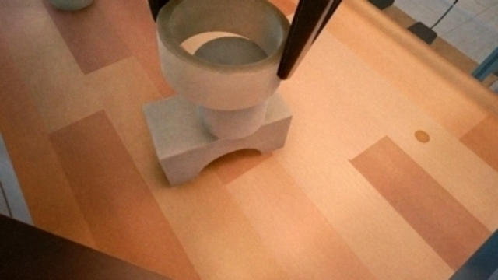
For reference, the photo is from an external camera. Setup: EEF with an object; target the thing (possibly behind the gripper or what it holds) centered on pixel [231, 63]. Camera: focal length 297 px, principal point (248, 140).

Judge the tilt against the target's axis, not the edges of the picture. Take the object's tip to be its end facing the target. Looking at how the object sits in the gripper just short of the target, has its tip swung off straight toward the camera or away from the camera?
Its tip has swung 2° toward the camera.

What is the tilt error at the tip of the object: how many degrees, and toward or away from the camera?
2° toward the camera

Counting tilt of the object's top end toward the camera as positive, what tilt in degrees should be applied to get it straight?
2°

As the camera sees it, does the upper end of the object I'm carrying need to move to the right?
No

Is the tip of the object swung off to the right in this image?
No.

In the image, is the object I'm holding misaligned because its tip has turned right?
No

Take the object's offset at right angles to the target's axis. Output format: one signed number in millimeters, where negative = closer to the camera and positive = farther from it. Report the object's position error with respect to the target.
-3.6

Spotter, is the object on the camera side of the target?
Yes

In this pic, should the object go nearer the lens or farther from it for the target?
Farther

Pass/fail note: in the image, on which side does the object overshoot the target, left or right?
Left

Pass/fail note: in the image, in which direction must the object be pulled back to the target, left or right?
Right

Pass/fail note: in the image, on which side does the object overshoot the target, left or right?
Left
